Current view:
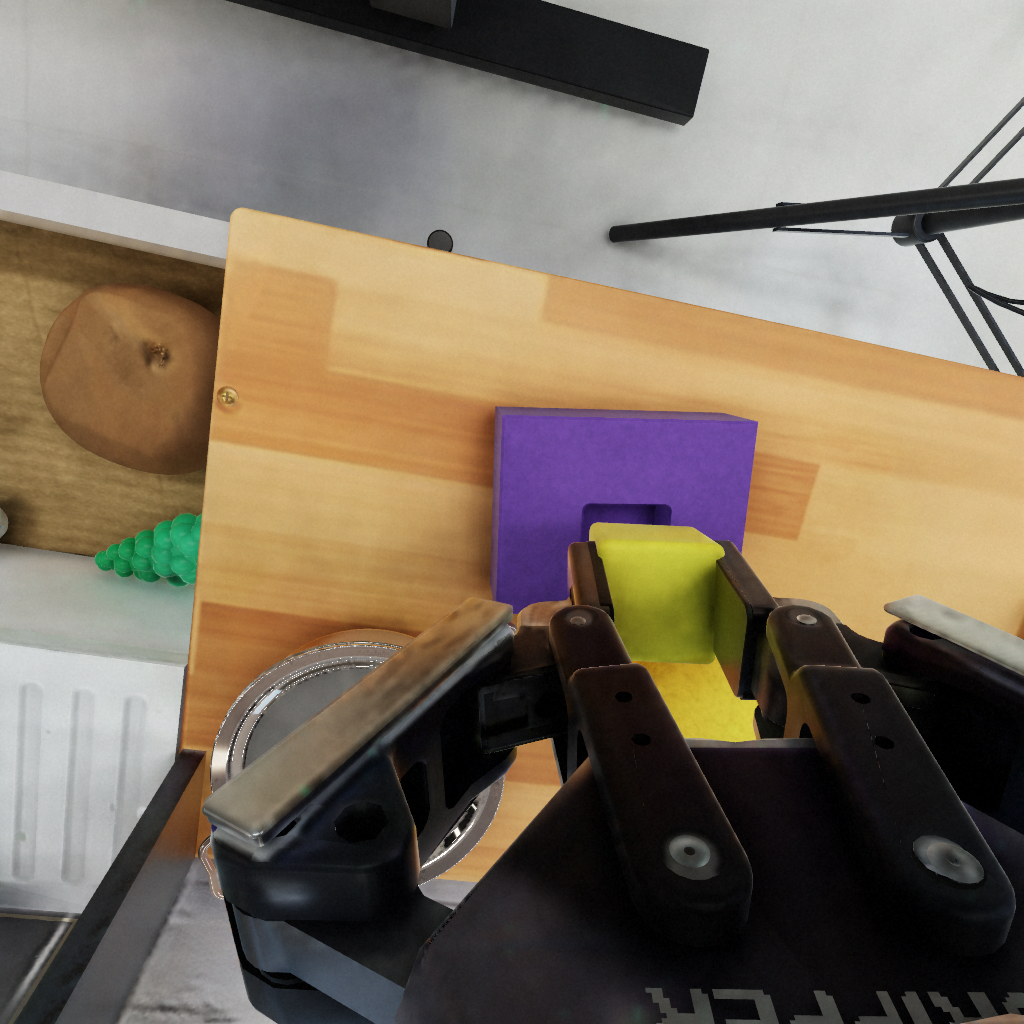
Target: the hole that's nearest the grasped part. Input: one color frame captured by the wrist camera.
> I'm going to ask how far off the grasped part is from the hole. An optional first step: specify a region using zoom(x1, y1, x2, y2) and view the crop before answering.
zoom(420, 390, 700, 670)
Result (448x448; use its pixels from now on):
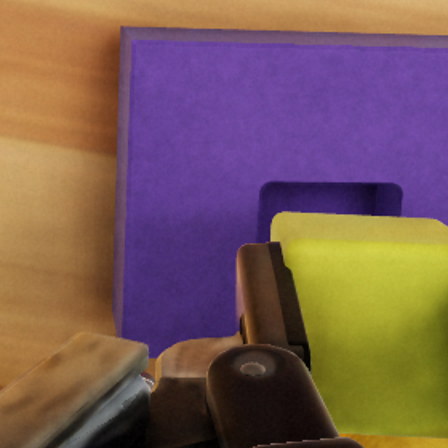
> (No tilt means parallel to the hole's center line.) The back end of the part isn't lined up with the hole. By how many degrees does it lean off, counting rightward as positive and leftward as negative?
-8°
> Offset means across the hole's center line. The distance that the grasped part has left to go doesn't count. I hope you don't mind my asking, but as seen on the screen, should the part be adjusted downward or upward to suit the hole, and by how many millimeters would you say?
Downward, 4 mm
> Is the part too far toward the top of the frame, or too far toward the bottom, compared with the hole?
Too far toward the top
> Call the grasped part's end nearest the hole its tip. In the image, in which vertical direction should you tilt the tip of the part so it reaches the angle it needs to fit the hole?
Up
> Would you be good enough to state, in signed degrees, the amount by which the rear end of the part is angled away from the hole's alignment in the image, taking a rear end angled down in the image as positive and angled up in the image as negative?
-7°
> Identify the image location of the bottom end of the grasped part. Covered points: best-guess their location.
(350, 296)
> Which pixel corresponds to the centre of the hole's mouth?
(326, 252)
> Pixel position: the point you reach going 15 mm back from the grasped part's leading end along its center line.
(365, 318)
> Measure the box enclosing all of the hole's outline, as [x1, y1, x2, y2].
[251, 181, 403, 320]
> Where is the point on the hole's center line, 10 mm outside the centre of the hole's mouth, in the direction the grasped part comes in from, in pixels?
(339, 267)
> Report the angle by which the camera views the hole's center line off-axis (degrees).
23
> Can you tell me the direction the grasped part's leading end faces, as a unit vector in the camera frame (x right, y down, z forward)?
[0.03, -0.14, 0.99]
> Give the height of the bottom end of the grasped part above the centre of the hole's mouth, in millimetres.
39
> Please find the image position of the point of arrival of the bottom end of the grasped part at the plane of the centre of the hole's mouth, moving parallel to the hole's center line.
(297, 233)
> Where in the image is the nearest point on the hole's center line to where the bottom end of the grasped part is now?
(385, 319)
